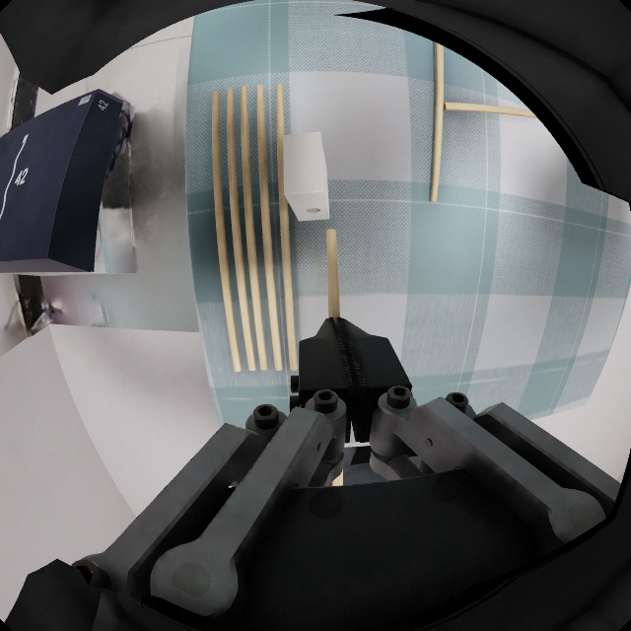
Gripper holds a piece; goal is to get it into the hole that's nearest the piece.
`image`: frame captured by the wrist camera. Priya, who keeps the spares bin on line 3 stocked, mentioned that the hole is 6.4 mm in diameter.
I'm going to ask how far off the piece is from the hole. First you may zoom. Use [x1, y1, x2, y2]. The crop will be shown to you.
[260, 180, 410, 330]
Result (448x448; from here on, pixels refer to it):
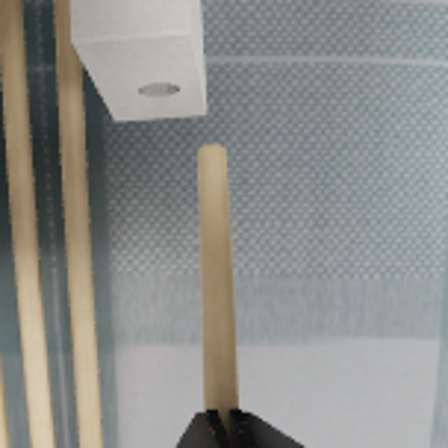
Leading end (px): (211, 145)
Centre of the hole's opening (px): (159, 90)
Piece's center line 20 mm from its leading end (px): (217, 280)
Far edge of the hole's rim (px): (160, 96)
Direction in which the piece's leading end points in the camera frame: [-0.03, -1.00, -0.04]
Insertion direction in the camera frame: [-0.04, -1.00, -0.01]
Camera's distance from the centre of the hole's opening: 14.1 cm
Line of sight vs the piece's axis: 76°
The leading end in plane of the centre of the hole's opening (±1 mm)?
No
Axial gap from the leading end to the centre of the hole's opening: 10.7 mm
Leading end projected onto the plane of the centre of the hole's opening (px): (207, 78)
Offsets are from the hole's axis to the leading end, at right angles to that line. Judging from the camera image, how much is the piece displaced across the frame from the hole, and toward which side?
7.4 mm toward the right
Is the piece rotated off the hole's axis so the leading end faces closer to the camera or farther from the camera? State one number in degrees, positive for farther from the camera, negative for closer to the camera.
-1
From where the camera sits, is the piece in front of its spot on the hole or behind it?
in front
